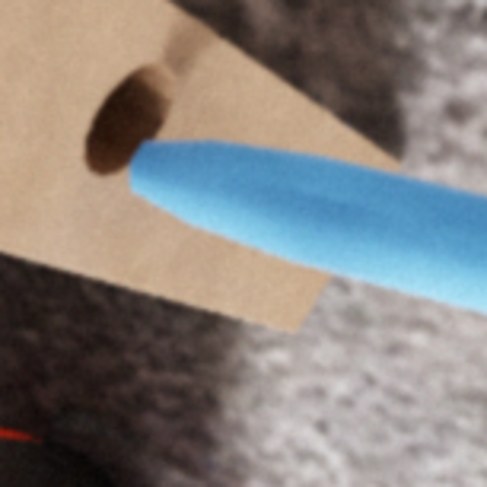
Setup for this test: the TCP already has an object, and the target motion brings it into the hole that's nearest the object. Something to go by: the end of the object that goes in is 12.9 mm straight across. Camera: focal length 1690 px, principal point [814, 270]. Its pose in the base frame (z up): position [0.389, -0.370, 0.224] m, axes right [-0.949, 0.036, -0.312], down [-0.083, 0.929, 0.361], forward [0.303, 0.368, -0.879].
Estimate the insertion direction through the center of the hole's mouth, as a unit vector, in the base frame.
[0.89, -0.46, 0.00]
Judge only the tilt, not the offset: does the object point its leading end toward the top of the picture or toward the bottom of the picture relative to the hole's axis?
Down
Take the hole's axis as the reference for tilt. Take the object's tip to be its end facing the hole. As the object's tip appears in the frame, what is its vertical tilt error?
Tip tilted down
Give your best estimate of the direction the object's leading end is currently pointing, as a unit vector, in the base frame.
[0.90, -0.31, 0.31]
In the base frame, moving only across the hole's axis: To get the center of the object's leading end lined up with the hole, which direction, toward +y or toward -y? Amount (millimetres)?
4.2 mm -y
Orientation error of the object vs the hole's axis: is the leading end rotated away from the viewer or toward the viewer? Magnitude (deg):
10° toward
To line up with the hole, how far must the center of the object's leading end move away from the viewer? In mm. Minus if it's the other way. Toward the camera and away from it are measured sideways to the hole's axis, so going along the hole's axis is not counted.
-2.1
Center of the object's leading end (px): [129, 163]
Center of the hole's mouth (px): [131, 119]
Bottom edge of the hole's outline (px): [93, 174]
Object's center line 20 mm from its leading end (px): [307, 209]
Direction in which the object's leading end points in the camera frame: [-0.96, -0.25, -0.12]
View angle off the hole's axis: 63°
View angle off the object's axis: 75°
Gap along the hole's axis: 1.7 mm
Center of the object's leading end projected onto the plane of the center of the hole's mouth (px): [117, 156]
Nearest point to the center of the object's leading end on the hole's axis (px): [143, 126]
